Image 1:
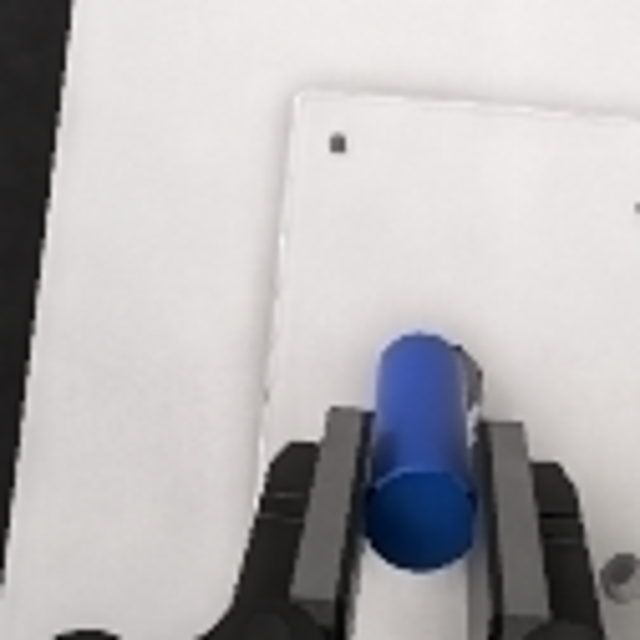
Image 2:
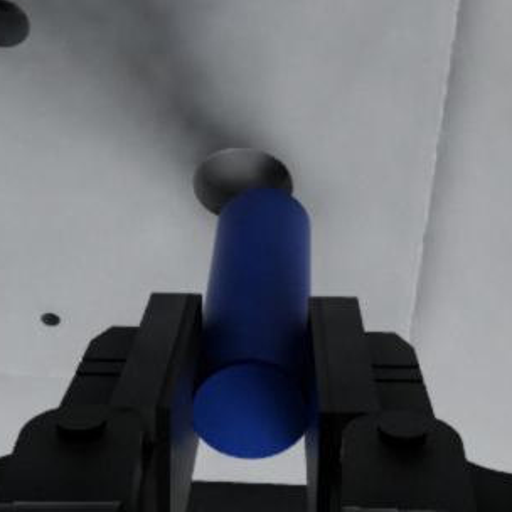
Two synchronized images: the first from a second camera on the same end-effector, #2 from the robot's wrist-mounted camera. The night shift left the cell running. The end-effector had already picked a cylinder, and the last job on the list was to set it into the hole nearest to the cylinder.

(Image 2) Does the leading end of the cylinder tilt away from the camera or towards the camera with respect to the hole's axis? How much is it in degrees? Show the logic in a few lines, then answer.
If it were straight, the cylinder would be seen about 45° from end-on
It's seen about 29° from end-on
Its rear end leans 45 - 29 = 16° towards the camera, so its leading end points away from the camera
Final answer: 16 deg away
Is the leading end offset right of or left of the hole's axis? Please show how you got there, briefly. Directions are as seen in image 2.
Leading end at (264, 228), hole at (242, 186)
Gap along the axis ≈ 6.4 mm
Pushed straight in, it lands at (265, 202)
Its miss has a component of 24.5 px right
Scale that way ≈ 5.74 px/mm
Offset = 24.5 / 5.74 = 4.3 mm
Final answer: Right
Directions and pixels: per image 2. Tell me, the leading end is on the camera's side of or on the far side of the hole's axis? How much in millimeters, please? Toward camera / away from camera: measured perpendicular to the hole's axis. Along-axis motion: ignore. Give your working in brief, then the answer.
Leading end at (264, 228), hole at (242, 186)
Gap along the axis ≈ 6.4 mm
Pushed straight in, it lands at (265, 202)
Its miss has a component of 13.8 px away from the camera
Scale that way ≈ 4.19 px/mm
Offset = 13.8 / 4.19 = 3.3 mm
Final answer: 3.3 mm to the far side
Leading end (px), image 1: (420, 372)
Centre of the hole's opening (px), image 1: (439, 388)
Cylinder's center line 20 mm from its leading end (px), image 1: (420, 422)
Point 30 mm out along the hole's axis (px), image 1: (448, 417)
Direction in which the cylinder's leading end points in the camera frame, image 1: [0.01, -0.18, 0.98]
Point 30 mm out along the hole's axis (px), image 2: (229, 320)
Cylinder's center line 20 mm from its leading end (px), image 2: (259, 291)
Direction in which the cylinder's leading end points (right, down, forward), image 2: [0.01, -0.39, 0.92]
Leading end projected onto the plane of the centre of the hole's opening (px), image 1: (419, 367)
